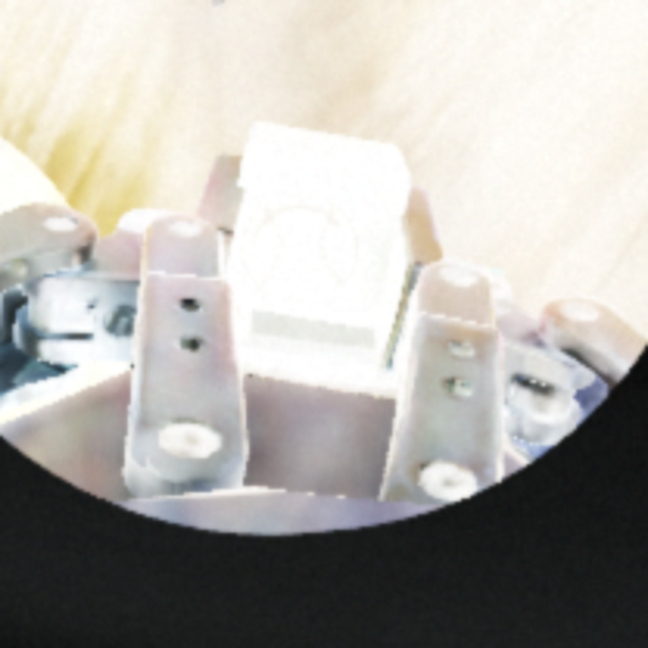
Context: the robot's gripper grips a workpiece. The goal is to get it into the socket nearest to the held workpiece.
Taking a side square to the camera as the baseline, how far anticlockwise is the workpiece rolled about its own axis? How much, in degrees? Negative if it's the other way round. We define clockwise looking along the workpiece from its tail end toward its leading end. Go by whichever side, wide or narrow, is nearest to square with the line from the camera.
+2.7
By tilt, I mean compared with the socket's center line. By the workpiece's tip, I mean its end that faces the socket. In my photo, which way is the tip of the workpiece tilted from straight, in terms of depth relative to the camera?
Toward the camera
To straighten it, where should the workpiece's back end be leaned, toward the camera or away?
It should be leaned toward the camera.
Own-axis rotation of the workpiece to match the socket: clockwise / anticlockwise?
Clockwise
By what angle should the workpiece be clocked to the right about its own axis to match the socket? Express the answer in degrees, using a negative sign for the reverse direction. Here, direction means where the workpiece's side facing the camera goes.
-4.8
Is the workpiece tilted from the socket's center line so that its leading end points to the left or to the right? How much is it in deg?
4.7° left
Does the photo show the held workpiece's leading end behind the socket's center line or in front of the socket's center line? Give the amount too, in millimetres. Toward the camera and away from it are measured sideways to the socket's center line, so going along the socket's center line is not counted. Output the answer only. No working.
6.7 mm in front
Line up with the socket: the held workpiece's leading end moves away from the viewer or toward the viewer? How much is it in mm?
6.7 mm away
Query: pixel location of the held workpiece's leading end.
(300, 291)
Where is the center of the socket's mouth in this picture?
(320, 315)
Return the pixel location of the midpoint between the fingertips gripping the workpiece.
(312, 217)
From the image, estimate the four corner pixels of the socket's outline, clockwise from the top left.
(254, 275), (400, 293), (397, 360), (228, 338)
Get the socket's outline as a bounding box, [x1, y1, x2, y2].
[228, 275, 400, 360]
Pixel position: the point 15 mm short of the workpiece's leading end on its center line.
(313, 220)
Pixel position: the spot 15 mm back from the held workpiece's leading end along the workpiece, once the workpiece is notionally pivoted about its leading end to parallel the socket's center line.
(307, 221)
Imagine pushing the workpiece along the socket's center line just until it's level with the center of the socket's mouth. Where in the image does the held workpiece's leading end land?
(296, 326)
